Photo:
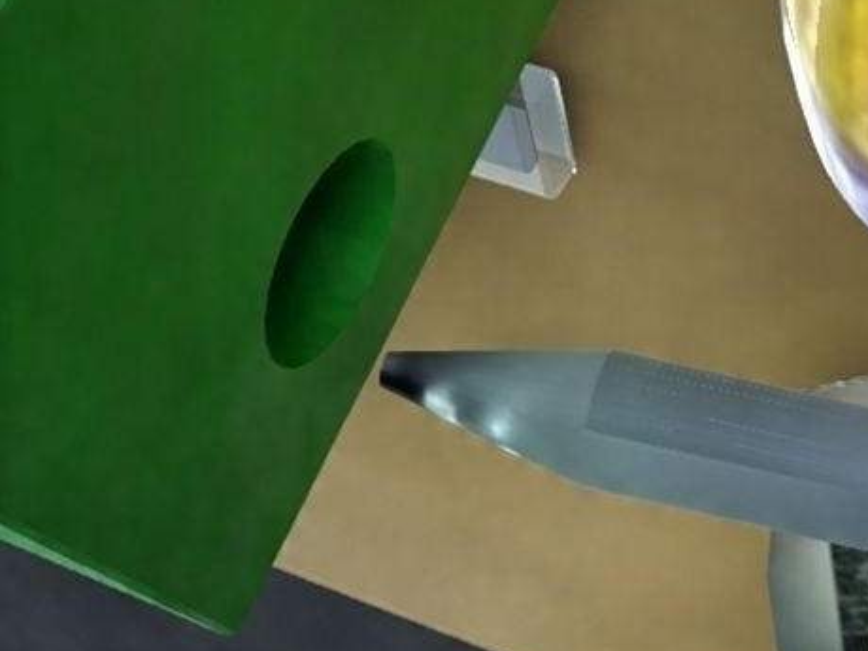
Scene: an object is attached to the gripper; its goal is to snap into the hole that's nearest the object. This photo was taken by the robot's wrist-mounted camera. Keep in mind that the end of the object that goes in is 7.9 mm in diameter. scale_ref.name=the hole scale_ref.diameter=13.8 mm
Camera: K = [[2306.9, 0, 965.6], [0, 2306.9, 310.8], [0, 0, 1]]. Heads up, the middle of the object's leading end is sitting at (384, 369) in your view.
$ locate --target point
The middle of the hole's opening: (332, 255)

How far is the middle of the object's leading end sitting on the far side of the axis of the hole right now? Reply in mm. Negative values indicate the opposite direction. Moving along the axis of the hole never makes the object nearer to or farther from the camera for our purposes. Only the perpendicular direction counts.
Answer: -0.2

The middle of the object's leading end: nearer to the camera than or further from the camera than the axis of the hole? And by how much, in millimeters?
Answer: Nearer, 0.2 mm

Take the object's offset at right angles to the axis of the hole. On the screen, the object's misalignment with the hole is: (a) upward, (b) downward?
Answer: (b) downward

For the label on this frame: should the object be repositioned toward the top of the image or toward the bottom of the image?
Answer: Top

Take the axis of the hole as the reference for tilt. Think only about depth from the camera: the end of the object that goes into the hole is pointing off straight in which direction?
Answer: Toward the camera

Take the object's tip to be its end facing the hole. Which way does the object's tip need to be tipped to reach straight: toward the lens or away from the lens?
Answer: Away from the lens, by 6°.

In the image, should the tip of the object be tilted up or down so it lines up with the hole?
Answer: up
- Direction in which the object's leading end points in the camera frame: [-0.98, -0.21, 0.00]
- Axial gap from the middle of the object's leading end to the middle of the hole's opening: 5.4 mm
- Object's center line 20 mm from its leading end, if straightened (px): (717, 505)
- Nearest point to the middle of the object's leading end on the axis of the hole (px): (420, 290)
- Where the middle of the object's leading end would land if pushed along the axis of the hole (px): (297, 333)
